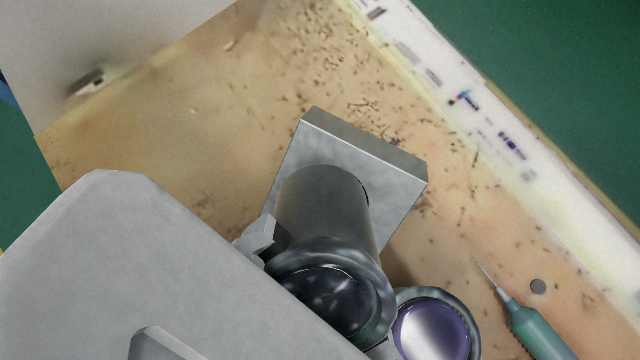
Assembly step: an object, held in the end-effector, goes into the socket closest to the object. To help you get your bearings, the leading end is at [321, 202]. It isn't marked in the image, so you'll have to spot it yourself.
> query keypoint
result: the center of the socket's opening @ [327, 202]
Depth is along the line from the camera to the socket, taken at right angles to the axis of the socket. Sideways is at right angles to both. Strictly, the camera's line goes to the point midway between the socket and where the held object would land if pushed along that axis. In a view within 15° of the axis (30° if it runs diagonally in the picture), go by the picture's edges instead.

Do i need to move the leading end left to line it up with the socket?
No
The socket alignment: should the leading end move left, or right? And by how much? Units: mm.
3.8 mm right
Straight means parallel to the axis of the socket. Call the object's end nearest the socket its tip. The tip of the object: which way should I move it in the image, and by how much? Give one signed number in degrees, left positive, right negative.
-11.8°
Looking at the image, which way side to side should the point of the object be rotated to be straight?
Right
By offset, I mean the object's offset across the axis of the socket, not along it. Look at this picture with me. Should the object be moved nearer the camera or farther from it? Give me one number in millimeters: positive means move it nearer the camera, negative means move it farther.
-8.9 mm
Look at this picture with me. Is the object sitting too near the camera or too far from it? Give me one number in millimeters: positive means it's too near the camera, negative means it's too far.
+8.9 mm
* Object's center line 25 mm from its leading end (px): [321, 222]
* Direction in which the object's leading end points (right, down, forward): [0.01, -0.45, 0.90]
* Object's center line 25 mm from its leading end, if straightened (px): [312, 221]
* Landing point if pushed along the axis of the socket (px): [326, 190]
